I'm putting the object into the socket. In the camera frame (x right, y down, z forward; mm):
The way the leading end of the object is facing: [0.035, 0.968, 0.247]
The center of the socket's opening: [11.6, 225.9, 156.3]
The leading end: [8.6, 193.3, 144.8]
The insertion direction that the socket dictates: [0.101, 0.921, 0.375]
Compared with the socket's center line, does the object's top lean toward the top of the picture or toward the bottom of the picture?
Up
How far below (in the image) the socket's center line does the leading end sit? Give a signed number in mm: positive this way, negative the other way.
-1.6
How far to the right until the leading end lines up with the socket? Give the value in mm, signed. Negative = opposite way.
-0.5
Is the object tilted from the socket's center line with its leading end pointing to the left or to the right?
Left
